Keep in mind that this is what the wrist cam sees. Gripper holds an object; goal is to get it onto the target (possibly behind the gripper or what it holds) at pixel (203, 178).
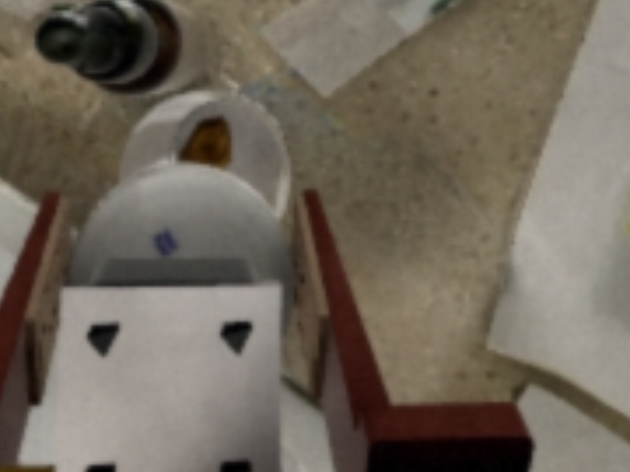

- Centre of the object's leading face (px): [182, 275]
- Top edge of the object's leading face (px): [183, 162]
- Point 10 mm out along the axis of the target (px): [197, 184]

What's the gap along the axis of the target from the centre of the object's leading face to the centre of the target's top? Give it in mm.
Unclear when looking along the axis: about 13 to 37 mm. A look from the side would help.
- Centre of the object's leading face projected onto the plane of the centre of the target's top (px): [201, 246]

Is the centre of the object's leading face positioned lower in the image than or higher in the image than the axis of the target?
Lower

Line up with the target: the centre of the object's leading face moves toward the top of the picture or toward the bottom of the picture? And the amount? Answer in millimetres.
Up, 19 mm

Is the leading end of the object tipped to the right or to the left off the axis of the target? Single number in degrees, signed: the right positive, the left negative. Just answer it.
-9.9

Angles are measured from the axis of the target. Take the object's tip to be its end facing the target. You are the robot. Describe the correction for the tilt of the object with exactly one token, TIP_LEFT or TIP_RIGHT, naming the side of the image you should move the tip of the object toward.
TIP_RIGHT
